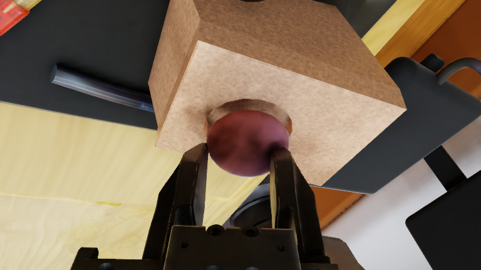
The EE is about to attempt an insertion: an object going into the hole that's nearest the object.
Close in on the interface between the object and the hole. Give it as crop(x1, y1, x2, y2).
crop(170, 30, 350, 210)
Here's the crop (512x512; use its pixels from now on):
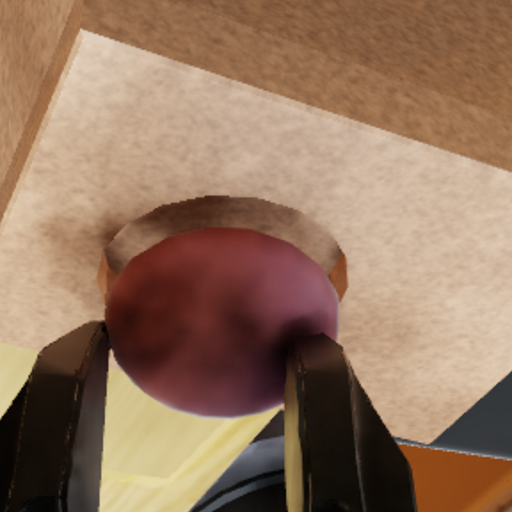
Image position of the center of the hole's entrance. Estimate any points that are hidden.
[222, 282]
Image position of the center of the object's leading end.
[222, 310]
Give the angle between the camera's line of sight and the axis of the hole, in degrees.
51°
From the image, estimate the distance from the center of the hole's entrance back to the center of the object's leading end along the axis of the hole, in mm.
8.9 mm
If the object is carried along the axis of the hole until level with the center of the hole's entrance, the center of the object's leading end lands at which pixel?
[222, 270]
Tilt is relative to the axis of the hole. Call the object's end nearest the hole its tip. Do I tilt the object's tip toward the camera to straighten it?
Yes.
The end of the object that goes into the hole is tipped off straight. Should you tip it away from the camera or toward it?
toward
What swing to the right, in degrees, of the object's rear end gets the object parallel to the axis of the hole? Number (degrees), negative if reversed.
0
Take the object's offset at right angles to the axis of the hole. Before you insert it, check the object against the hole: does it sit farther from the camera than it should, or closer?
Closer
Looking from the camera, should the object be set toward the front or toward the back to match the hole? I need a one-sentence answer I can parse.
It should be set toward the back.
